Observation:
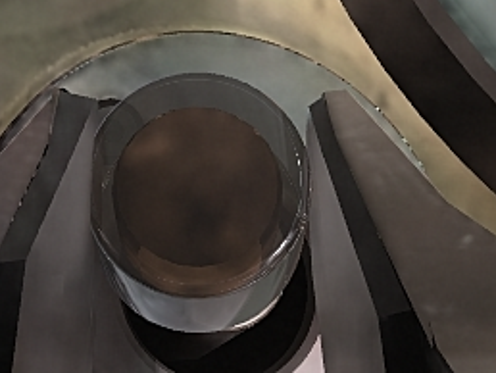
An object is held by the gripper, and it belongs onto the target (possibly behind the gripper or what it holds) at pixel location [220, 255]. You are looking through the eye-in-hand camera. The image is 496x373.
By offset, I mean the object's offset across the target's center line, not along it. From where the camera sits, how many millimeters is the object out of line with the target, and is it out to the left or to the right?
6.9 mm, to the left
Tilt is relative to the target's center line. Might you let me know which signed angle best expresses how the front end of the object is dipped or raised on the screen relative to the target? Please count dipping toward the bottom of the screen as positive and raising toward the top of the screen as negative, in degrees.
+3°
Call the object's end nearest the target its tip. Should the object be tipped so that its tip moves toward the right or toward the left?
Its tip should move toward the left.
